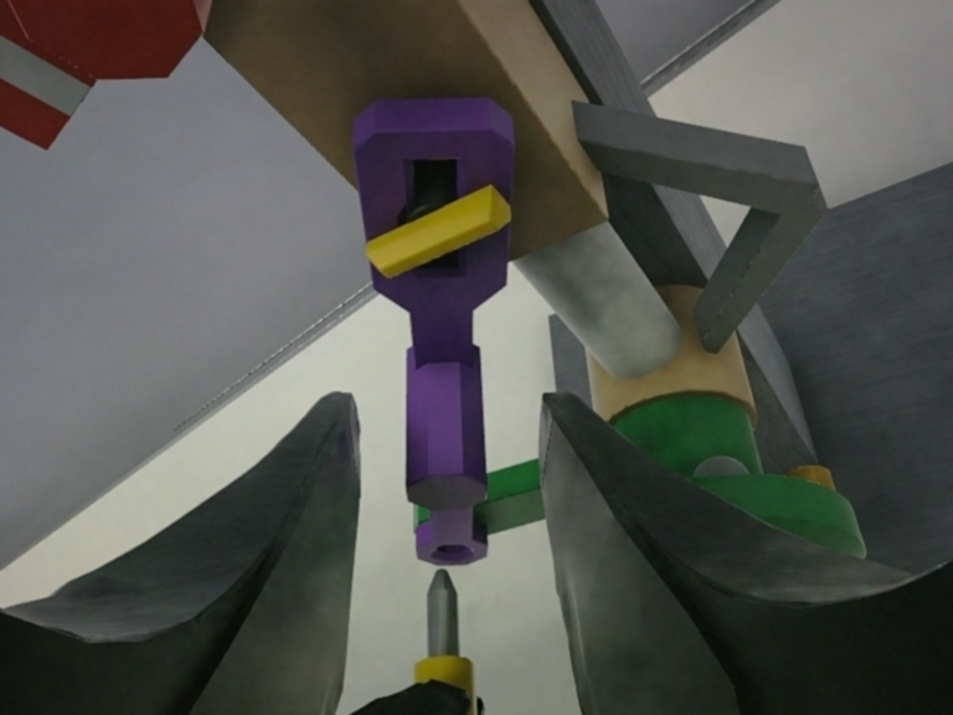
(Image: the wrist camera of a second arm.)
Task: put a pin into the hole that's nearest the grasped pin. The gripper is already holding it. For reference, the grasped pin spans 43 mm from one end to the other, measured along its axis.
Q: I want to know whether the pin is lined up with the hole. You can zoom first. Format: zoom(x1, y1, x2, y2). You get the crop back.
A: zoom(310, 505, 520, 715)
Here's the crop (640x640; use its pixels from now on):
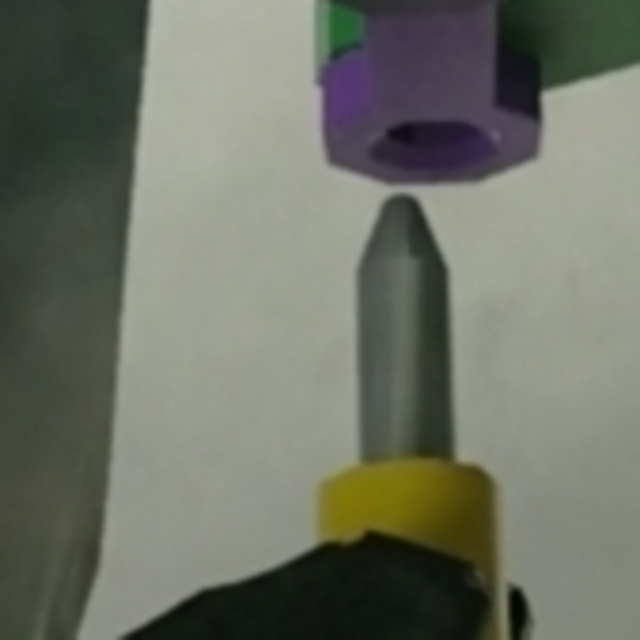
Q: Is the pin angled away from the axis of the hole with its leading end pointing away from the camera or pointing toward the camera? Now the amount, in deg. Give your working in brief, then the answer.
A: Leading end at (400, 197)
20 mm back along its center line: (407, 454)
If it were straight, that would be at (408, 453)
The difference has a component of 1.5 px away from the camera
At about 3.78 px/mm, that's 1.5 / 3.78 = 0.4 mm
Its rear end leans asin(0.4 / 20) = 1° that way, so its leading end points toward the camera
Answer: toward, 1°
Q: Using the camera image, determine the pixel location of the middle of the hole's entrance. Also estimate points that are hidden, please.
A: (433, 144)
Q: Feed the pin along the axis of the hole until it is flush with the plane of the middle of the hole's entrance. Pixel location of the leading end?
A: (399, 133)
